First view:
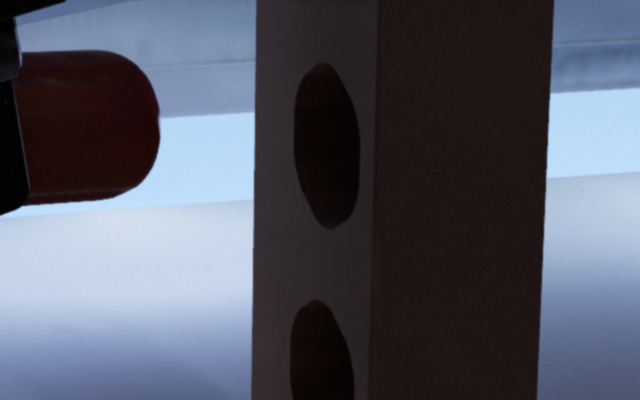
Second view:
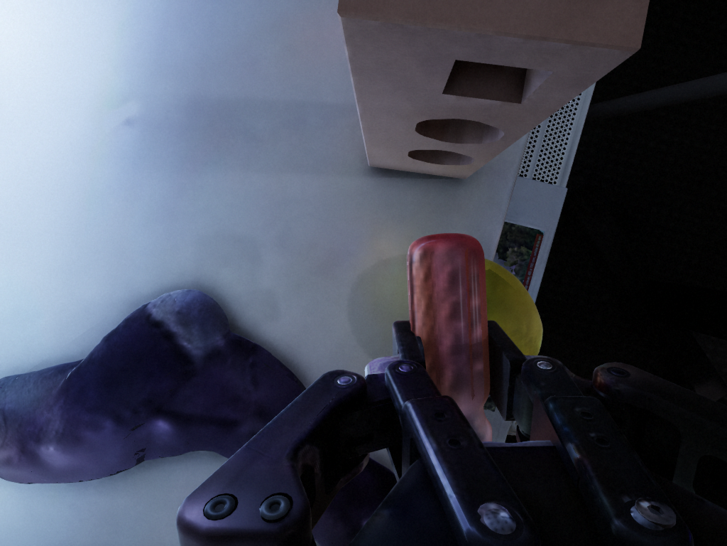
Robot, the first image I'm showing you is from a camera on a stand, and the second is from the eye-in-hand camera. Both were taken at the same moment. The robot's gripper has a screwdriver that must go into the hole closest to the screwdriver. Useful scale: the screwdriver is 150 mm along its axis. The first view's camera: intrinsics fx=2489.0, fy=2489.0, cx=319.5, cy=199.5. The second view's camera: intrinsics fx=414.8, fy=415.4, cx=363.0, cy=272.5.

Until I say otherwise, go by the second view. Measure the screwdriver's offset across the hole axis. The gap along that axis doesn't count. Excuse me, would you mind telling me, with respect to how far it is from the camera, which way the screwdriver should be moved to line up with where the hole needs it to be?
Farther from the camera
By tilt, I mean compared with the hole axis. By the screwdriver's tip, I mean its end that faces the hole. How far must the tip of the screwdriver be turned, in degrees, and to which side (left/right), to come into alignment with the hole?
11 degrees, right
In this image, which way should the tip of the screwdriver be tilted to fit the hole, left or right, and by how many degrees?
Right, 11 degrees
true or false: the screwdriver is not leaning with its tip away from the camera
false
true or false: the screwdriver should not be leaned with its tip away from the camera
true
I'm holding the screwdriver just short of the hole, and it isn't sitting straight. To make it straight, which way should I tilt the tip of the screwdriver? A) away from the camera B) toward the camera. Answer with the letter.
B
